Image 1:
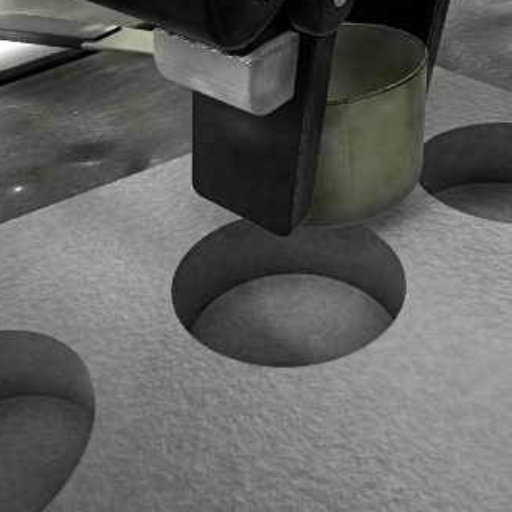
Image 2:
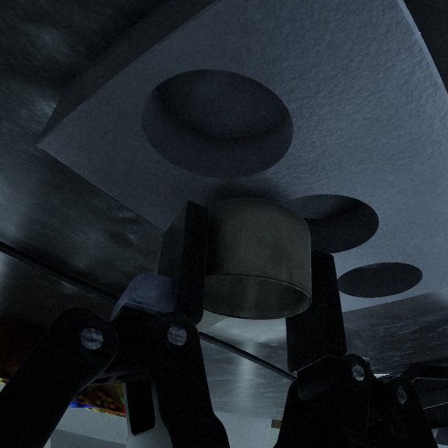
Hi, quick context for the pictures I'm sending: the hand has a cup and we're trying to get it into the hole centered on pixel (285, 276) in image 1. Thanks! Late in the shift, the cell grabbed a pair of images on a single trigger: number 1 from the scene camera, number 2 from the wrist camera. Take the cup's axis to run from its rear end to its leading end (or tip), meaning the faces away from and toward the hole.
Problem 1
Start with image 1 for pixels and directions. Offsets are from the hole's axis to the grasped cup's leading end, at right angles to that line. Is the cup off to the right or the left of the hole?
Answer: It's off to the right.
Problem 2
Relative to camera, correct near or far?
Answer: Near
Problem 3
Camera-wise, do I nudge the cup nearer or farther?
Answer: nearer
